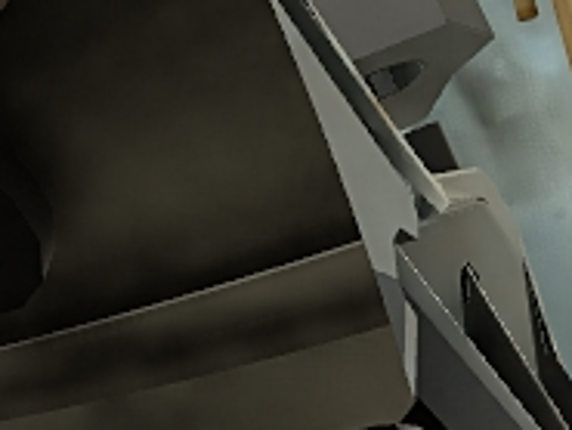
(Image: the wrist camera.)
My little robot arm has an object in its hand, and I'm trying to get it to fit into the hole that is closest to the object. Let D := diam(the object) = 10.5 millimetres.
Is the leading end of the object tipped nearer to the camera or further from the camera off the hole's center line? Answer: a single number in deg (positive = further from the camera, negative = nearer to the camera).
-7.9
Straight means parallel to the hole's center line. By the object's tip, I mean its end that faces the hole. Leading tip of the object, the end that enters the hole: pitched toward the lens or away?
Toward the lens
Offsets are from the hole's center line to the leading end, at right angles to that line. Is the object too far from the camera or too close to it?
Too far from the camera, by 8.9 mm.
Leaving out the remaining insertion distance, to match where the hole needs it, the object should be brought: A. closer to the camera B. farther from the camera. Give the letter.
A
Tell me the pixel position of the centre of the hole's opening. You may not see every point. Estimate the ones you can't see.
[379, 85]
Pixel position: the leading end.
[404, 137]
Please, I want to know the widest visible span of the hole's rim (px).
95
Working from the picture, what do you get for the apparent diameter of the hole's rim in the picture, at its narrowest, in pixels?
25
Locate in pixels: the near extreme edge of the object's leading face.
[403, 134]
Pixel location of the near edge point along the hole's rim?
[374, 73]
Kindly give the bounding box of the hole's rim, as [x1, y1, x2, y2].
[336, 62, 422, 107]
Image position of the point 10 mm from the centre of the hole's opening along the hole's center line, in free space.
[411, 154]
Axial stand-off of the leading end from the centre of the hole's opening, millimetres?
5.6 mm
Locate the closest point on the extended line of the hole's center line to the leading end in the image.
[397, 124]
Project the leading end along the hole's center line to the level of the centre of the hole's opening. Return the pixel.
[388, 100]
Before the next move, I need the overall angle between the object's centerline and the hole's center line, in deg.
7.9
